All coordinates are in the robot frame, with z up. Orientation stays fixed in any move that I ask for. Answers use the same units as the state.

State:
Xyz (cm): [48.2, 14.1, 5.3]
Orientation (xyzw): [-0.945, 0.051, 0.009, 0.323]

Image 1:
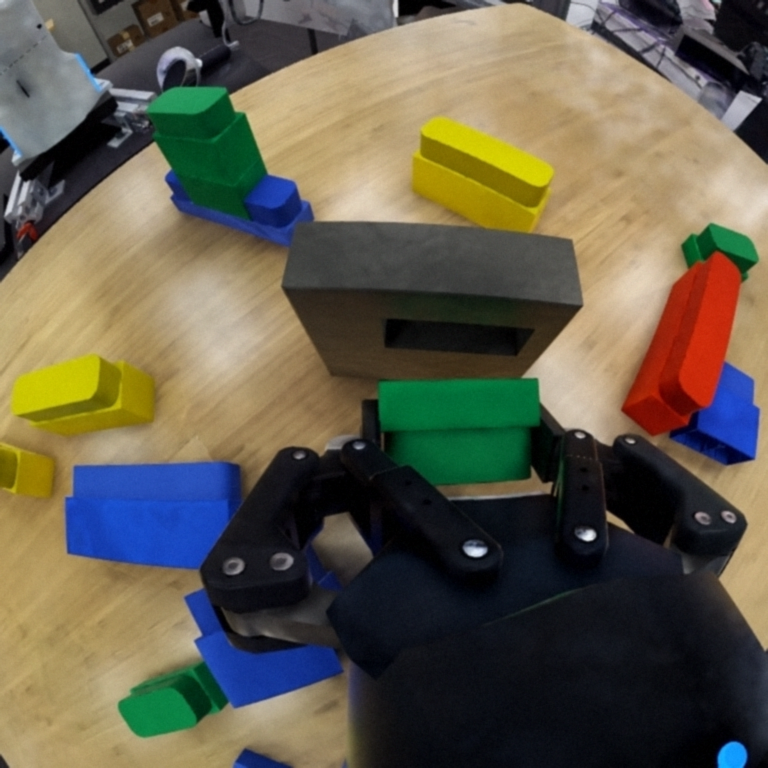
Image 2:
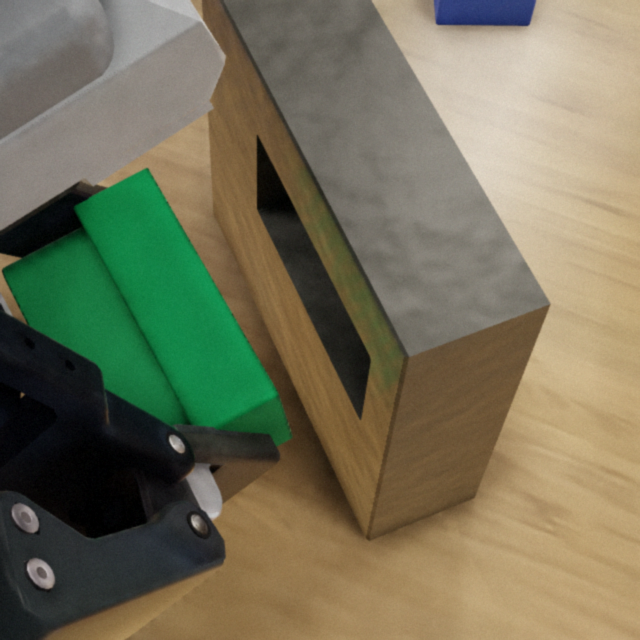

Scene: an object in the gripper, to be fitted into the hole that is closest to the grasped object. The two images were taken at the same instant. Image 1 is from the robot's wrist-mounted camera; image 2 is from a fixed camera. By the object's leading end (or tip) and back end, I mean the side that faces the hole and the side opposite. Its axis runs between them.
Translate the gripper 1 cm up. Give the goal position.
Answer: [48.2, 14.1, 6.3]
